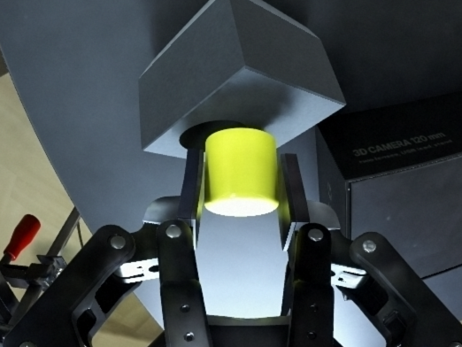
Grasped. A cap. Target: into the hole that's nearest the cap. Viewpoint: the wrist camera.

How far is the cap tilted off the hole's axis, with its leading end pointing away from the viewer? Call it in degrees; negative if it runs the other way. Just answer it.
1

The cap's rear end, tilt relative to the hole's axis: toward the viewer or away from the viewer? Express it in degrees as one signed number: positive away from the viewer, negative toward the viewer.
-1

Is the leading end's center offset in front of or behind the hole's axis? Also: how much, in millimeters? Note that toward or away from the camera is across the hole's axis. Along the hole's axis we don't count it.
3.2 mm in front
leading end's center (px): (240, 143)
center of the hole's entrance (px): (214, 137)
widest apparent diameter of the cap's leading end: 70 px
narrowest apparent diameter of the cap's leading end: 29 px
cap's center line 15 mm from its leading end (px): (241, 175)
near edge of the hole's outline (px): (209, 121)
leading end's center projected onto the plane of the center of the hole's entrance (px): (237, 129)
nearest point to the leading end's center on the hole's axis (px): (216, 151)
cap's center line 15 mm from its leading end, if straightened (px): (247, 175)
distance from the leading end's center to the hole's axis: 11.5 mm
